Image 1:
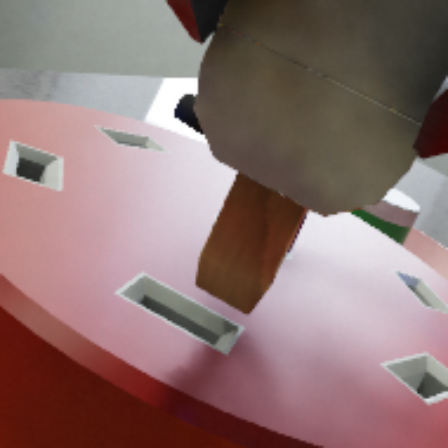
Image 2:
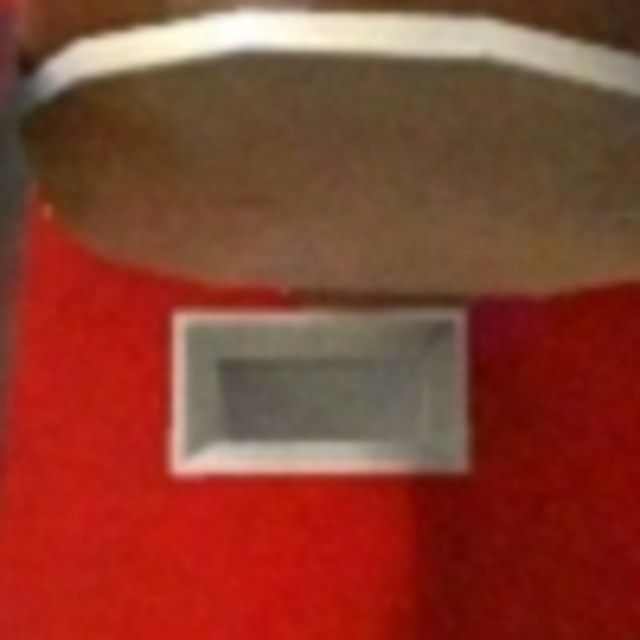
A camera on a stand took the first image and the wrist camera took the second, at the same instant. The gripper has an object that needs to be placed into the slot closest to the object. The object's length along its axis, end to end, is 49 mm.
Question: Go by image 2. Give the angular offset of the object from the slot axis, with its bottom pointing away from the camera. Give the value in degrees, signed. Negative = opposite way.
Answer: 4
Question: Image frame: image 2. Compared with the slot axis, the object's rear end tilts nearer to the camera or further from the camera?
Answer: Nearer
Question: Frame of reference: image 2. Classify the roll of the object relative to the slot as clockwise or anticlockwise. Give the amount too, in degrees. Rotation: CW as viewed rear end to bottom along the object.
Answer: Clockwise, 3°
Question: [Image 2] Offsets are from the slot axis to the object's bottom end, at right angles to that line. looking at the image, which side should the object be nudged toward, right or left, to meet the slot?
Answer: left
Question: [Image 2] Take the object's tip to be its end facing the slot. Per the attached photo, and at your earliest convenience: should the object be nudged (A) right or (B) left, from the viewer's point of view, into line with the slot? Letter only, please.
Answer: B
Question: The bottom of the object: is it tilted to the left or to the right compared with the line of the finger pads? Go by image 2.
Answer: Right
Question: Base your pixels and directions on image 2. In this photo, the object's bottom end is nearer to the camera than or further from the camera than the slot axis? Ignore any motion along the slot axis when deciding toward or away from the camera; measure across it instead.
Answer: Further
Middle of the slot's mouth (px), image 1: (182, 311)
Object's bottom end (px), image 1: (222, 299)
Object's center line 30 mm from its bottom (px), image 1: (327, 72)
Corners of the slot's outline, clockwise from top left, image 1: (126, 294), (146, 278), (234, 327), (220, 346)
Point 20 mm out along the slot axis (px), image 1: (258, 154)
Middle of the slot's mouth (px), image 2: (319, 391)
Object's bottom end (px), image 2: (383, 291)
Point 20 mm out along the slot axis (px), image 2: (310, 255)
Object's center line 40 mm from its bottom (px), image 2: (371, 26)
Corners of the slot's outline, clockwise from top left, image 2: (195, 333), (443, 331), (445, 449), (194, 452)
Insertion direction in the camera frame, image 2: [0.00, 0.36, 0.93]
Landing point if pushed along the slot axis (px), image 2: (383, 301)
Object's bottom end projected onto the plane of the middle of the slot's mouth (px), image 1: (216, 310)
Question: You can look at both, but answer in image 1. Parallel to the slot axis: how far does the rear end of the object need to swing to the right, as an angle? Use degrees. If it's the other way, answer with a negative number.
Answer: 1
